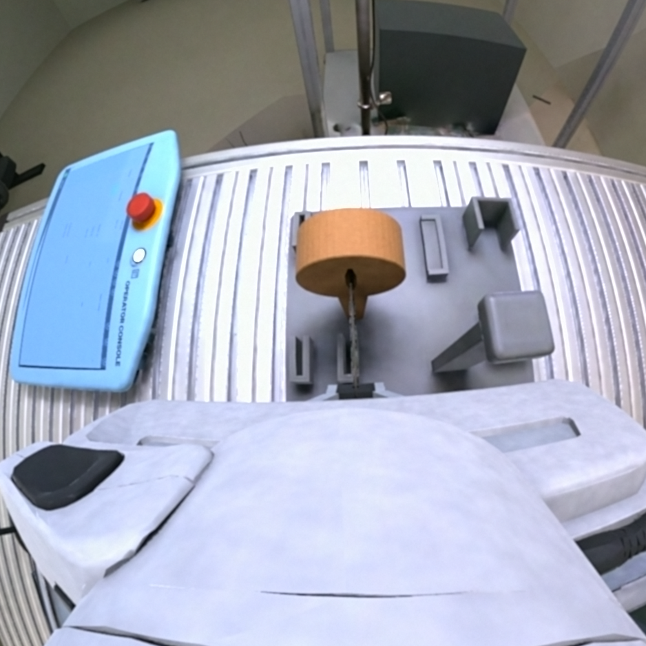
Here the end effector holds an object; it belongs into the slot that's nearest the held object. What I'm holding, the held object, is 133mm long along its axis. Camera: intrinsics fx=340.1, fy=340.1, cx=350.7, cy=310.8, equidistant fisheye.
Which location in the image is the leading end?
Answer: (351, 291)
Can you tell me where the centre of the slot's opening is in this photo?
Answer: (350, 280)
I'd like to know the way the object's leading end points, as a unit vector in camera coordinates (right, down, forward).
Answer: [-0.05, -0.96, 0.29]
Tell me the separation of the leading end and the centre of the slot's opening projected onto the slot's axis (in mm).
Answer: 2
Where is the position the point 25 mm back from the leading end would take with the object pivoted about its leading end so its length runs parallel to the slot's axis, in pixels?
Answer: (353, 331)
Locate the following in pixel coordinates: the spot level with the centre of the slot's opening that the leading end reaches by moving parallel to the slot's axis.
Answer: (351, 289)
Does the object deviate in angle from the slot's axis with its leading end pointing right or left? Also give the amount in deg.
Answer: 1° left
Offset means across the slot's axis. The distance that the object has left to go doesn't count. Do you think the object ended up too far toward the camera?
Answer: No
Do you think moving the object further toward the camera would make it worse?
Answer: No
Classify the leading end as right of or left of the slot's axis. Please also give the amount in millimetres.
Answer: 0 mm
